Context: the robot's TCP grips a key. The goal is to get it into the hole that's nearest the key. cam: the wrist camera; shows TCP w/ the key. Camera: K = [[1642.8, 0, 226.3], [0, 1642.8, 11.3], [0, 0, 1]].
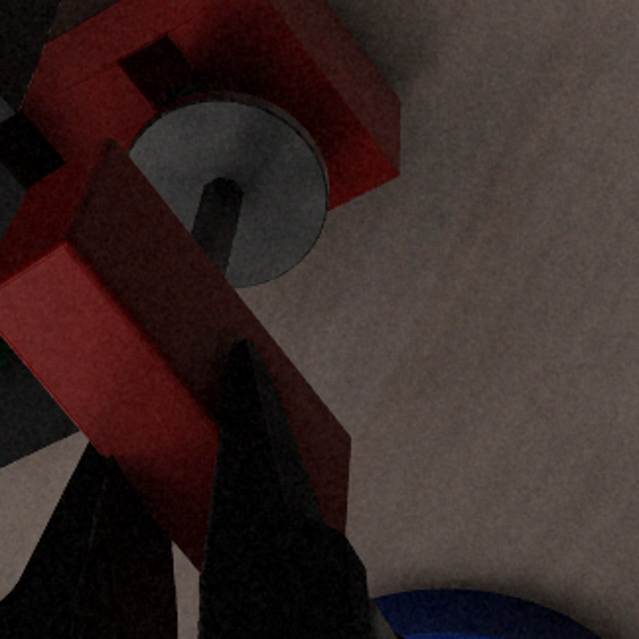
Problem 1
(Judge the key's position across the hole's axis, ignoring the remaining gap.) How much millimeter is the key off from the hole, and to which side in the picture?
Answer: 5 mm to the right
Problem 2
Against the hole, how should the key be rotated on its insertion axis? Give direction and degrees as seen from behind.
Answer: Clockwise 2°
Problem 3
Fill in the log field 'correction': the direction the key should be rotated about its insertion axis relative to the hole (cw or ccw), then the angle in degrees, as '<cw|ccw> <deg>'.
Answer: cw 2
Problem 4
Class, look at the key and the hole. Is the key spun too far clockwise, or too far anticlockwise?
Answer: anticlockwise
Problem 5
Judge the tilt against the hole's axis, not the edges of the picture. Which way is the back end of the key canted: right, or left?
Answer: It's canted left.
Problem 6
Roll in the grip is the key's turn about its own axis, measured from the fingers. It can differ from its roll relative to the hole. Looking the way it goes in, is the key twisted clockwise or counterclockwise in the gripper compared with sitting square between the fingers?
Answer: It's twisted counterclockwise in the gripper.
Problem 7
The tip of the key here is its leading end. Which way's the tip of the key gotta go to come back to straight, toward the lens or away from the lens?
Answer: Toward
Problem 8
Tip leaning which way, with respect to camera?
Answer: Away from the camera.
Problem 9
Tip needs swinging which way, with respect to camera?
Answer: Toward the camera.
